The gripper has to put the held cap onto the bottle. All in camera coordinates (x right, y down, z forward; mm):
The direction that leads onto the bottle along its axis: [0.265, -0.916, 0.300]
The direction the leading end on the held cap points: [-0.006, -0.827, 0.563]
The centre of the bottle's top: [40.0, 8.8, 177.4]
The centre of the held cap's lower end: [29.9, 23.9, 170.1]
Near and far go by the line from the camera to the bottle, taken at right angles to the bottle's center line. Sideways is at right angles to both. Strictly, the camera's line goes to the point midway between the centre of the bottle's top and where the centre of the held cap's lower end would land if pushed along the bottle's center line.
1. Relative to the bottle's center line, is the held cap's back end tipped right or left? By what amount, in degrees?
Right, 17 degrees

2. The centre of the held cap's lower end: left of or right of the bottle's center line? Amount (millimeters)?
Left, 5 mm

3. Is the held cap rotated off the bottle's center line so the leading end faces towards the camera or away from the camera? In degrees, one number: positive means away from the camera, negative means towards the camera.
+15

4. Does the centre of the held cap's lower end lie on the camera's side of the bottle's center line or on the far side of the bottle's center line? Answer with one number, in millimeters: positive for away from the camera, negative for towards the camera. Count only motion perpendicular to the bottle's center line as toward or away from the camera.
-3
